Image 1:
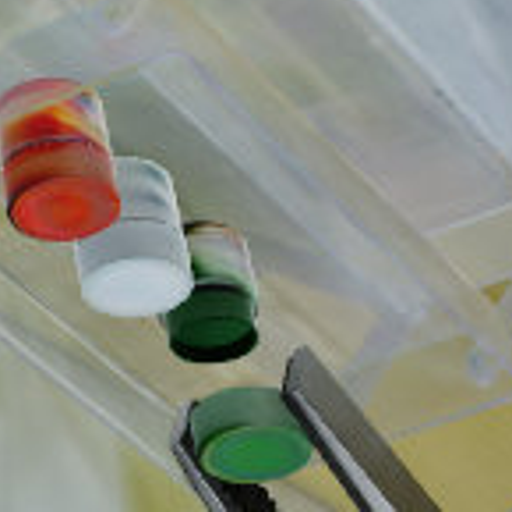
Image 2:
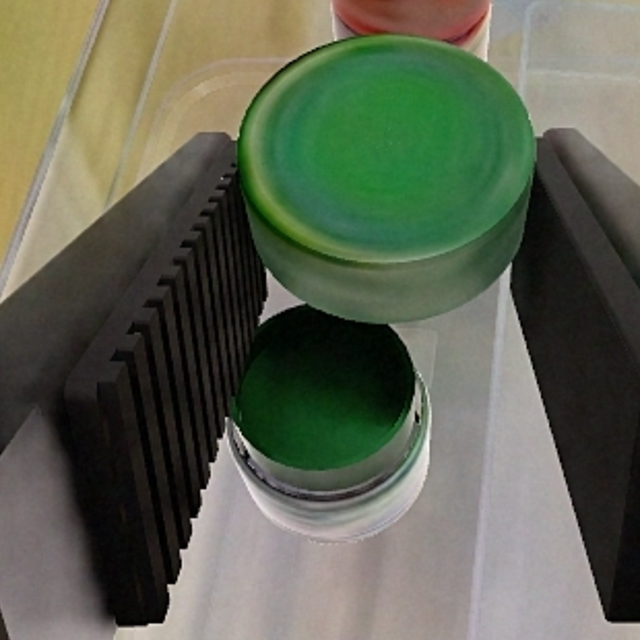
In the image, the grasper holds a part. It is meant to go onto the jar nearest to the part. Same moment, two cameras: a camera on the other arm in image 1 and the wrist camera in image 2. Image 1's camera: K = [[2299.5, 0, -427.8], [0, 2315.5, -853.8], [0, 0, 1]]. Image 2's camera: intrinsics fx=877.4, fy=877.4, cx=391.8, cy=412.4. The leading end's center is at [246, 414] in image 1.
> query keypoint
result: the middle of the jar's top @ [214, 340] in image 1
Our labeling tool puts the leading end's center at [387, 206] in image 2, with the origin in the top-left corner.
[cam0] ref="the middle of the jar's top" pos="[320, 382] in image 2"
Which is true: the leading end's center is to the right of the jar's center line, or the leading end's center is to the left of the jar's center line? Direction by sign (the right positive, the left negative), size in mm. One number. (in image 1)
5
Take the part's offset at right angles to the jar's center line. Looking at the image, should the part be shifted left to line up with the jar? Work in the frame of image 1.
Yes
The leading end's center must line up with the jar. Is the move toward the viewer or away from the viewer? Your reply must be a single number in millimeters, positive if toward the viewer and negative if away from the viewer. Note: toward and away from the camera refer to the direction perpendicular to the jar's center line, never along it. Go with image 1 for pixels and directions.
-13
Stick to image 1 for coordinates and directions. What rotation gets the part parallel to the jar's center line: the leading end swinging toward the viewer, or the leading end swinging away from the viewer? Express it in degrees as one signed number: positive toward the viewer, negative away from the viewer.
0.9
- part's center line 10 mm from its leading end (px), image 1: [254, 449]
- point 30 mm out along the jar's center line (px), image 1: [235, 440]
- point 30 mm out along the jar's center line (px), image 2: [296, 268]
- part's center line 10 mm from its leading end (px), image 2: [385, 149]
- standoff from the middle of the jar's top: 29 mm
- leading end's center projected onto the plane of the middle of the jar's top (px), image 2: [392, 328]
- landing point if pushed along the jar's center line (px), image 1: [224, 316]
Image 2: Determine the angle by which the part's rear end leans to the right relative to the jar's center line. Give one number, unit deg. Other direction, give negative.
0.4
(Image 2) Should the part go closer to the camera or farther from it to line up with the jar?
Closer
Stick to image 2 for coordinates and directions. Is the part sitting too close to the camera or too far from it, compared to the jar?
Too far
